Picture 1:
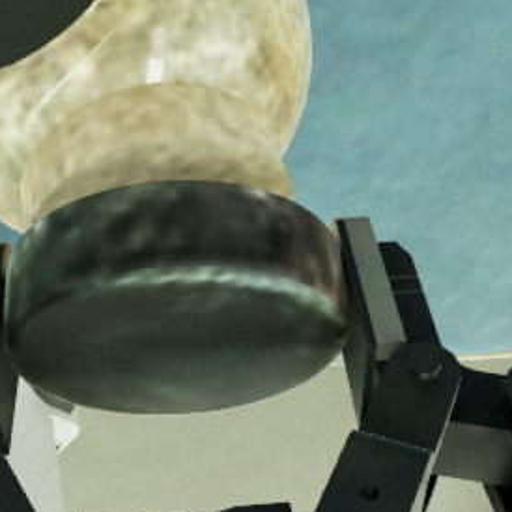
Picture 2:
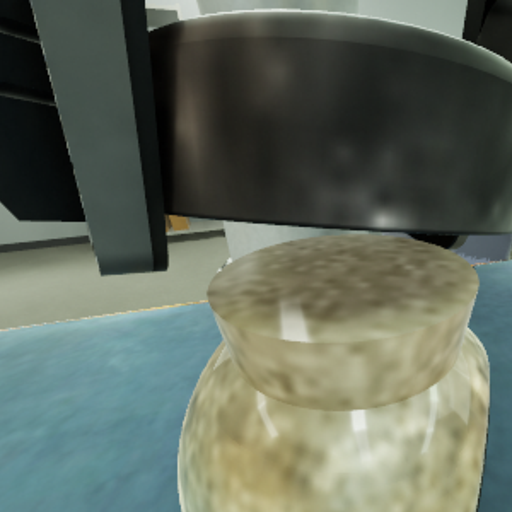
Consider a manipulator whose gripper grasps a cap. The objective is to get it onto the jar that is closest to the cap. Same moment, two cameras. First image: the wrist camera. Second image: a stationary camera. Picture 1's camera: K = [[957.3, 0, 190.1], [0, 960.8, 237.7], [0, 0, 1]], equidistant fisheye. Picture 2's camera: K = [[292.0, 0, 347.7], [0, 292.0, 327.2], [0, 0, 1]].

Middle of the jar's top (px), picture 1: (162, 229)
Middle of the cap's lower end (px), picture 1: (173, 276)
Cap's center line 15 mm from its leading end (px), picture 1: (177, 346)
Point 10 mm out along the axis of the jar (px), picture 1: (174, 270)
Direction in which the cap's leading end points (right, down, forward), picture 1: [-0.06, -0.85, 0.53]
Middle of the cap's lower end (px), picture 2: (334, 217)
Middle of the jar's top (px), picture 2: (342, 268)
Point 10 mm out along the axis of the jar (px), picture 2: (340, 219)
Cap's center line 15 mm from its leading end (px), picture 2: (338, 129)
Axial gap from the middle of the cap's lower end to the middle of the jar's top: 10 mm
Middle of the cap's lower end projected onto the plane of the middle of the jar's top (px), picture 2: (337, 265)
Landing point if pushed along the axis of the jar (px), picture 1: (161, 236)

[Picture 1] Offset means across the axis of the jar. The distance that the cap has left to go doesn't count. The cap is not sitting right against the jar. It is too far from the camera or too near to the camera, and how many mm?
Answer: Too far from the camera, by 2 mm.

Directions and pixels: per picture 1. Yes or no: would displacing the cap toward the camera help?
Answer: Yes

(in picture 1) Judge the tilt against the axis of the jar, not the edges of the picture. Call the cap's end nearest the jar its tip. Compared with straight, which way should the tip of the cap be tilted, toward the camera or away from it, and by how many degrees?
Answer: Away from the camera, 3°

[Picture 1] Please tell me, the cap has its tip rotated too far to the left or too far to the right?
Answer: Too far to the right.

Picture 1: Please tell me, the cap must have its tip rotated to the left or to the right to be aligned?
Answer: To the left.
